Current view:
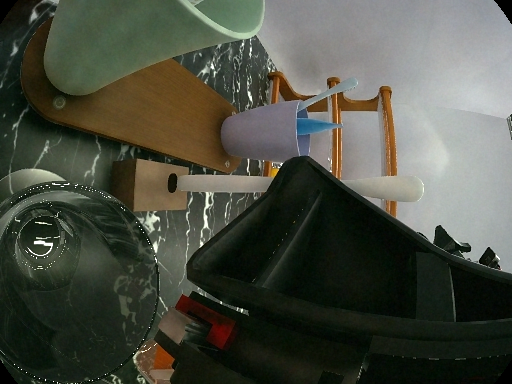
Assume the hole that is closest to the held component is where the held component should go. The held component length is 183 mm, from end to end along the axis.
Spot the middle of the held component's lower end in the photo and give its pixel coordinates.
[178, 183]
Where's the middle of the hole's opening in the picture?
[172, 183]
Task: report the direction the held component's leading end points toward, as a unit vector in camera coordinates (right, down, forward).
[-0.80, -0.04, 0.60]
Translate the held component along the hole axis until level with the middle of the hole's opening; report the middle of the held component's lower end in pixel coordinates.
[177, 182]
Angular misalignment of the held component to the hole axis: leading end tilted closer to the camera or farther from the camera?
farther
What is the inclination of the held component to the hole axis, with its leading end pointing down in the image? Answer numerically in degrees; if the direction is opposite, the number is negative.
0.9
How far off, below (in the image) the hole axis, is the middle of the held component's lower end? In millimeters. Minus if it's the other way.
0
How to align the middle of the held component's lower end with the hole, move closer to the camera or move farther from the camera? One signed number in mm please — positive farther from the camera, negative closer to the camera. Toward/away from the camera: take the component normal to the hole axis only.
-7
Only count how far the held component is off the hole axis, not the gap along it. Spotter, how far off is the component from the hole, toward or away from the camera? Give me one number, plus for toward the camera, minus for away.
-7 mm
